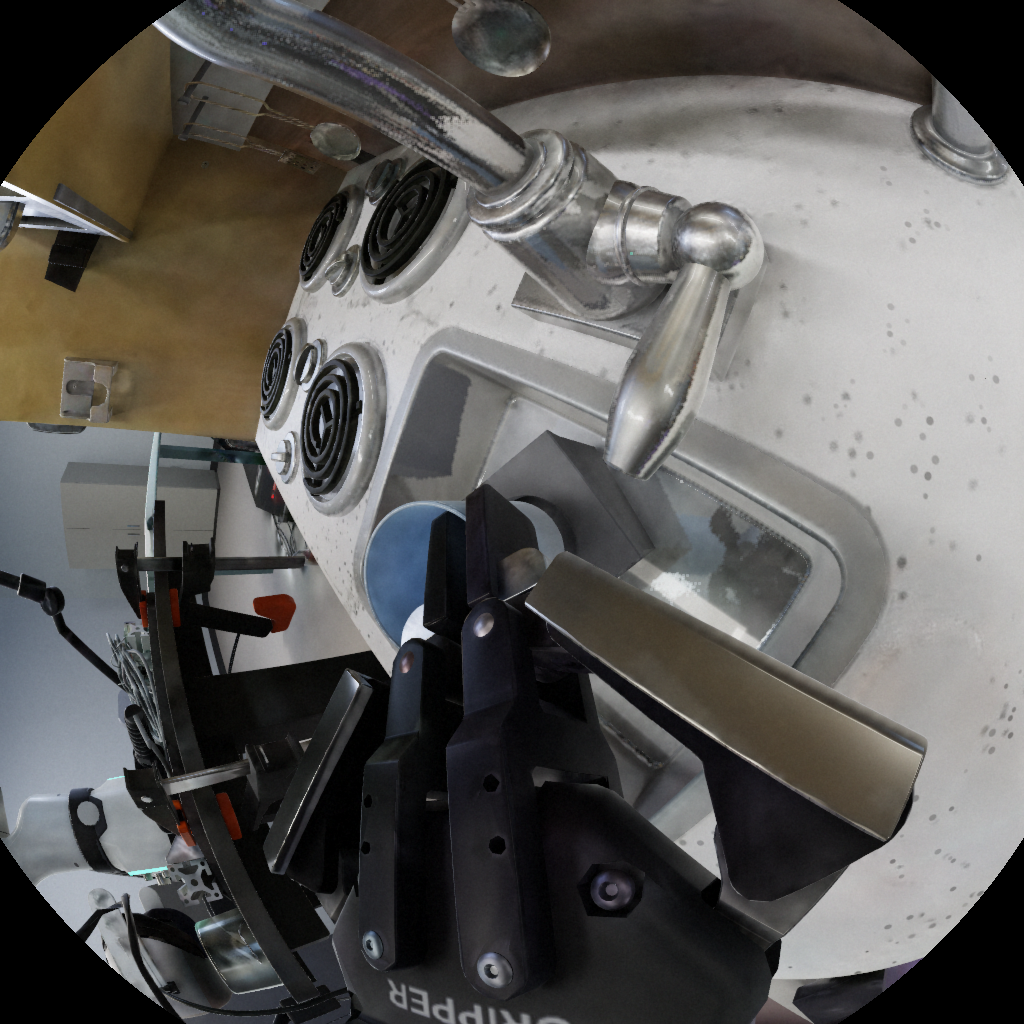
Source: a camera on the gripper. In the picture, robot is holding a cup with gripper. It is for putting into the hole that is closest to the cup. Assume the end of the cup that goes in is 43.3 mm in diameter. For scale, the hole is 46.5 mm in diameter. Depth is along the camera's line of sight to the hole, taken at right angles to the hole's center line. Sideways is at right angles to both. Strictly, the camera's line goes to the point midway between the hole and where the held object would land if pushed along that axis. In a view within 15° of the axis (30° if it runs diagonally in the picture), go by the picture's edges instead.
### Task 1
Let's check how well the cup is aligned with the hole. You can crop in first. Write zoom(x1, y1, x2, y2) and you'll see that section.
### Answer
zoom(430, 440, 640, 650)
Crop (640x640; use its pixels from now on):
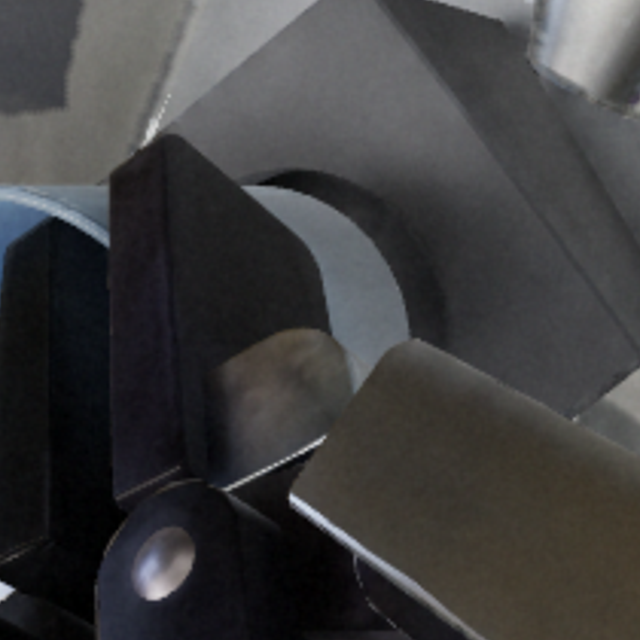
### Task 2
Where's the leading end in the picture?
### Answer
(264, 338)
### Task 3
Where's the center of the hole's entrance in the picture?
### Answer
(290, 327)
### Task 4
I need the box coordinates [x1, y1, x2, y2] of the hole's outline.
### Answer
[145, 169, 446, 481]
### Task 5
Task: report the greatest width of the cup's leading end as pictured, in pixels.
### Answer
305
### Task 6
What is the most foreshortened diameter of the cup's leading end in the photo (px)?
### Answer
277
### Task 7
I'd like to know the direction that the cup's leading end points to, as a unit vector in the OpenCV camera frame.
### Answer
[0.40, -0.08, 0.92]
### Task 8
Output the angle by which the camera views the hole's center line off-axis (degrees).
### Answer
19.0
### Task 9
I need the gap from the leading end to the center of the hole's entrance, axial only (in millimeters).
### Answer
14
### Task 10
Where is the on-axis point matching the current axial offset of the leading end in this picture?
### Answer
(259, 340)
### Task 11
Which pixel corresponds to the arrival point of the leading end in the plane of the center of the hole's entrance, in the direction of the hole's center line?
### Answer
(294, 325)
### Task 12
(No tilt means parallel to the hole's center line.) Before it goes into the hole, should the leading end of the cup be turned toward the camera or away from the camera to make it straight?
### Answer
away
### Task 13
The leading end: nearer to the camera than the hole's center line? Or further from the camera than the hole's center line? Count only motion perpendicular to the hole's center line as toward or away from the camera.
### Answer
Nearer
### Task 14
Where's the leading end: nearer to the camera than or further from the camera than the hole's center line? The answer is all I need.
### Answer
Nearer
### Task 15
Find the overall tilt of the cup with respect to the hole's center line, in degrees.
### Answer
4.4
